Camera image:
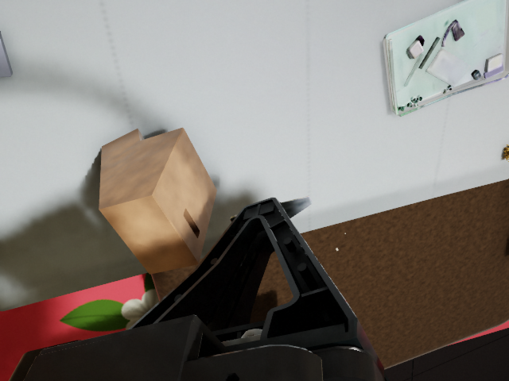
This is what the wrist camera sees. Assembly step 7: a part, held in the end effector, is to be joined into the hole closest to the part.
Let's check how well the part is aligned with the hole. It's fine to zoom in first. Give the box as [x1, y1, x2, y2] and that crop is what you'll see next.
[160, 180, 330, 350]
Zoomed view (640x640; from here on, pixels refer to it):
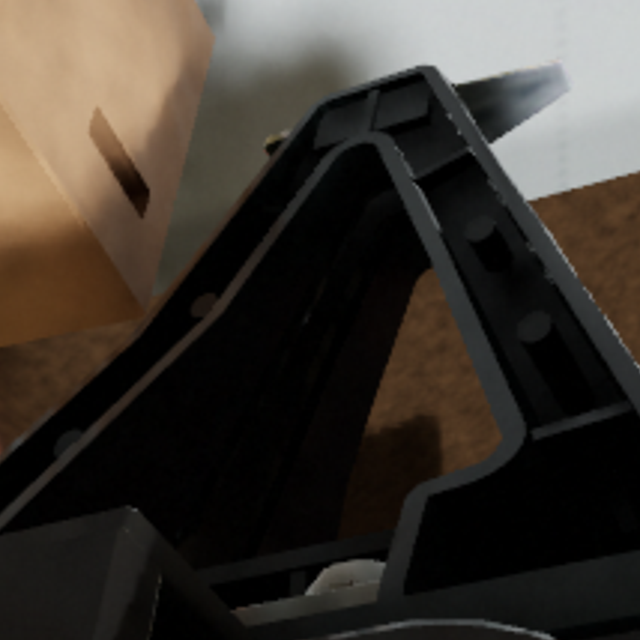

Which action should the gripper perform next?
Swing the part's rear end 5° toward the bottom of the picture, pivoting on its leading end. Move the part 5 mm toward the top of the picture. Then slide it straight in.
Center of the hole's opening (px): (120, 163)
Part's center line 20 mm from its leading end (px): (459, 114)
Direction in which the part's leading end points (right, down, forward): [-0.91, 0.32, 0.27]
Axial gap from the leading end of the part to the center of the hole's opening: 18 mm
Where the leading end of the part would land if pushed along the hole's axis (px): (128, 209)
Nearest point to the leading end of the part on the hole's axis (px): (273, 126)
